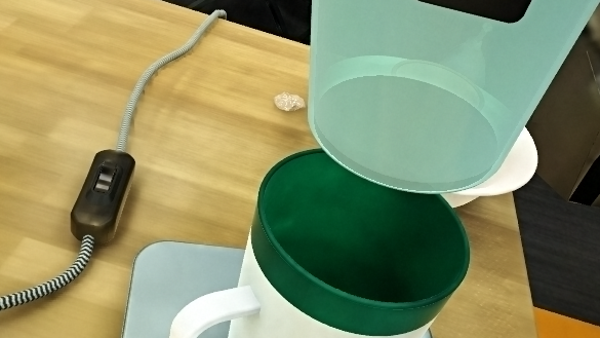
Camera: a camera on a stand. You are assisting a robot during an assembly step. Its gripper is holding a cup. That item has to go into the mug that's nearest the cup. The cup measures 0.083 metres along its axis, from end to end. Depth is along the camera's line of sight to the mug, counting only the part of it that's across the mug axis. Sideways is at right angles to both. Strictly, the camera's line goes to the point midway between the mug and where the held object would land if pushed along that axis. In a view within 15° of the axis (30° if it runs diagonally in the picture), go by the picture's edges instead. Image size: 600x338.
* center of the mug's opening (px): (365, 216)
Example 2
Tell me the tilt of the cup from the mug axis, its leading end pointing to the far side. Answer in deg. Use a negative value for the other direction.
3.0
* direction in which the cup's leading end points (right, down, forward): [-0.10, 0.77, 0.63]
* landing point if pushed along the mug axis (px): (365, 218)
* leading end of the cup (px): (404, 130)
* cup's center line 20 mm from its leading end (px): (420, 72)
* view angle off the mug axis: 50.4 deg
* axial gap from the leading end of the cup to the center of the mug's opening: 37.3 mm
